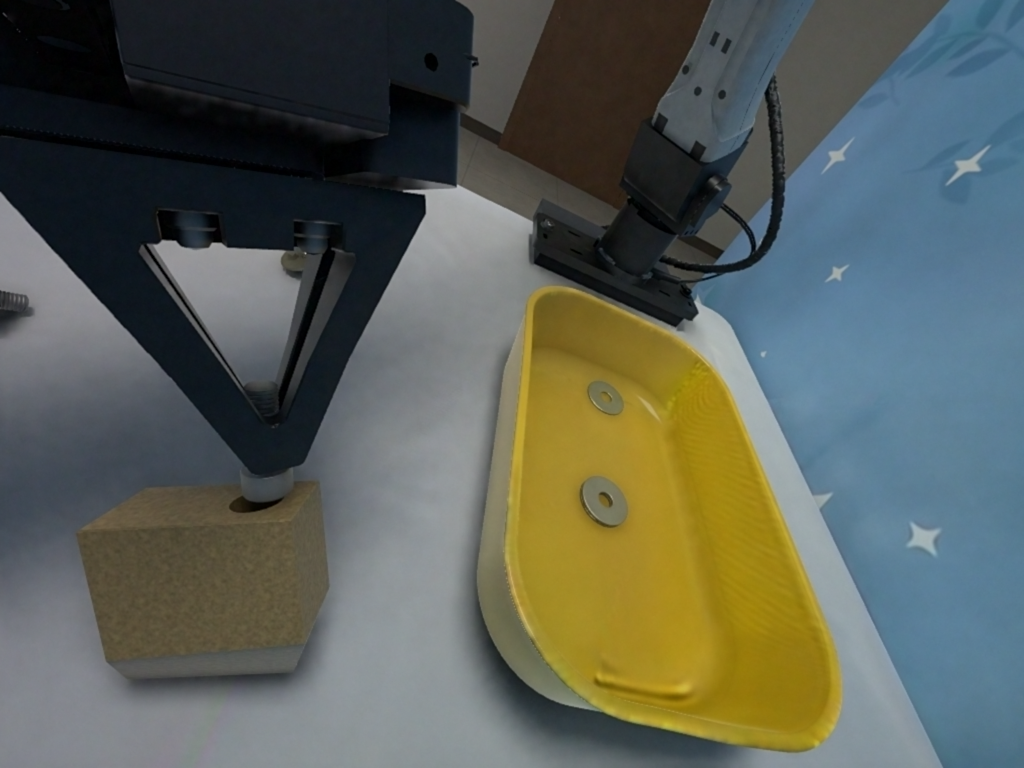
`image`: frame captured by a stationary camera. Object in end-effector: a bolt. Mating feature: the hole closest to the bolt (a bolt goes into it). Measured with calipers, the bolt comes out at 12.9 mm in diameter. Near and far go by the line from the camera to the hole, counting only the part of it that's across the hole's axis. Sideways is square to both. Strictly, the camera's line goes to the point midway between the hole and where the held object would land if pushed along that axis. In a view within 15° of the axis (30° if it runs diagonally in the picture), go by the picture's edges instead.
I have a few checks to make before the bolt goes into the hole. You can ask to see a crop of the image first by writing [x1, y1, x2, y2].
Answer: [160, 310, 370, 520]
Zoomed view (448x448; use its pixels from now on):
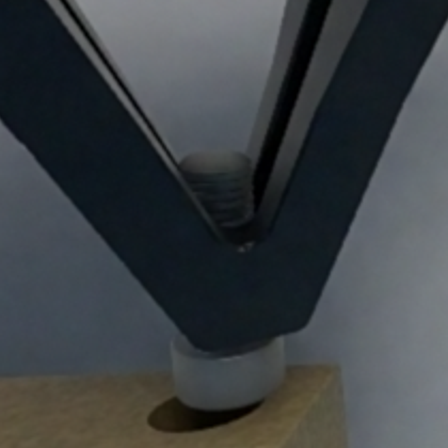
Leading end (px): [231, 385]
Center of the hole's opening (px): [208, 406]
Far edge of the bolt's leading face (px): [228, 361]
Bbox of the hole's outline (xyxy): [146, 383, 266, 433]
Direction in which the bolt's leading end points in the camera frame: [-0.11, 0.94, 0.31]
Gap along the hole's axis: 2.3 mm
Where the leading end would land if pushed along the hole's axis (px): [233, 400]
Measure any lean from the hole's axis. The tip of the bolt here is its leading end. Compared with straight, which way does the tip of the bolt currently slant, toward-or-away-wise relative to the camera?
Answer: Away from the camera
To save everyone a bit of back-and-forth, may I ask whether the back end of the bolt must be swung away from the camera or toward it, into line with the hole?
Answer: Away
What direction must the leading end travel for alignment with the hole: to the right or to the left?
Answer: Left
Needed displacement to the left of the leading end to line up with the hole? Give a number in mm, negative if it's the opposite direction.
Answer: 3.0
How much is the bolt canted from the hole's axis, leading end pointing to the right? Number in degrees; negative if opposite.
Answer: -1.9
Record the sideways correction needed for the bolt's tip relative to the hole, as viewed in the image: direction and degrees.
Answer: Right, 1.9°
